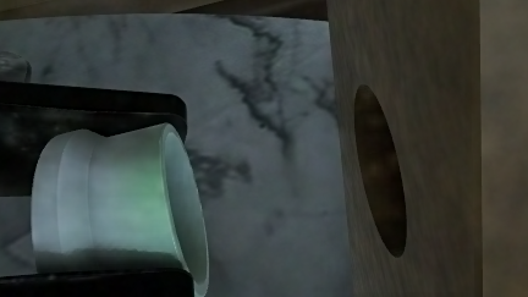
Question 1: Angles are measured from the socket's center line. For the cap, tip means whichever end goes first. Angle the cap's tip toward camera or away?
away
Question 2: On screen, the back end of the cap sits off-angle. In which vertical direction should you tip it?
Up
